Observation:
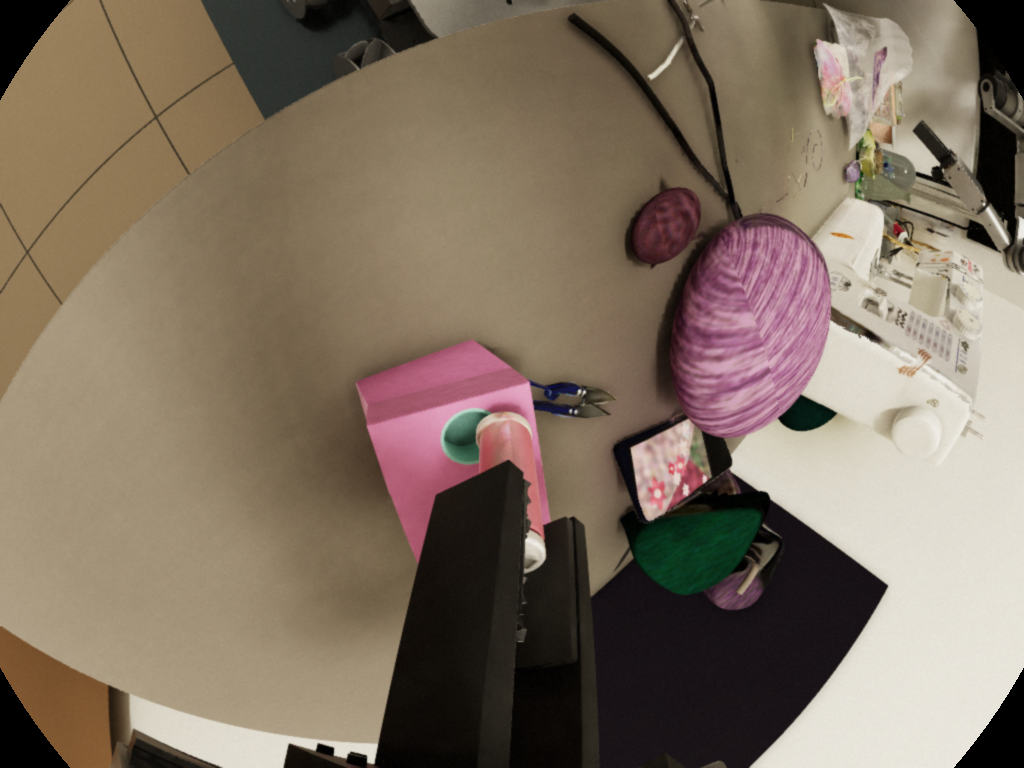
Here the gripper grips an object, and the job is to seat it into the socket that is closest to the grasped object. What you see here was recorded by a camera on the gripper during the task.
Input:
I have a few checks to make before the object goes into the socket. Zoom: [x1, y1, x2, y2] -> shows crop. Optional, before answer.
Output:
[400, 350, 580, 530]
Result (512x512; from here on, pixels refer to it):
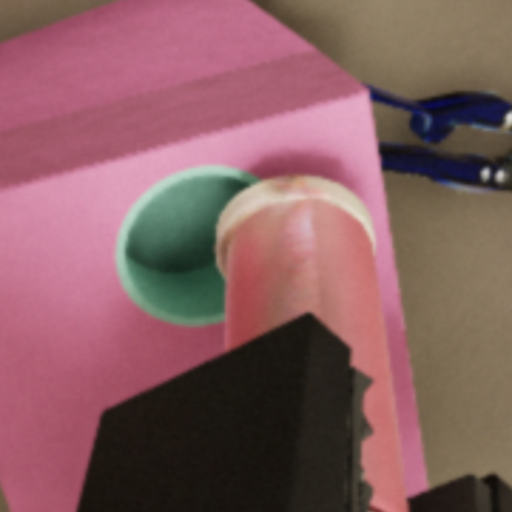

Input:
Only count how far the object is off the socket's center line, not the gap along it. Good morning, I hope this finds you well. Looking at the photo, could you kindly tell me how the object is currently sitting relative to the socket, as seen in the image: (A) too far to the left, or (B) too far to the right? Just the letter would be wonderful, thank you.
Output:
B

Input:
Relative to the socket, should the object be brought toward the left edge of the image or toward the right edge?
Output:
It should be brought toward the left edge.

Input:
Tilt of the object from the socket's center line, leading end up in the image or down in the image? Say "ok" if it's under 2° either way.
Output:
Up

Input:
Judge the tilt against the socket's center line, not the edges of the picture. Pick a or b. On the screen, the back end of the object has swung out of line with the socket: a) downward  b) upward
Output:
a

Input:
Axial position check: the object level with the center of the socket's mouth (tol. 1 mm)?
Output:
No
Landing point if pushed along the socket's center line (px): [273, 205]
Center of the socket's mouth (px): [204, 248]
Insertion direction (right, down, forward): [-0.31, -0.28, 0.91]
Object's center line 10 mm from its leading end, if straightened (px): [317, 263]
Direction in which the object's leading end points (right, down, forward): [-0.05, -0.53, 0.84]
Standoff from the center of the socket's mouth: 10.5 mm

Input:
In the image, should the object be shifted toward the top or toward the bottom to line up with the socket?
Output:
Toward the bottom

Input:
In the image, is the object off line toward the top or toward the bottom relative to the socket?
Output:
Toward the top
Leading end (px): [294, 233]
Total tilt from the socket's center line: 21°
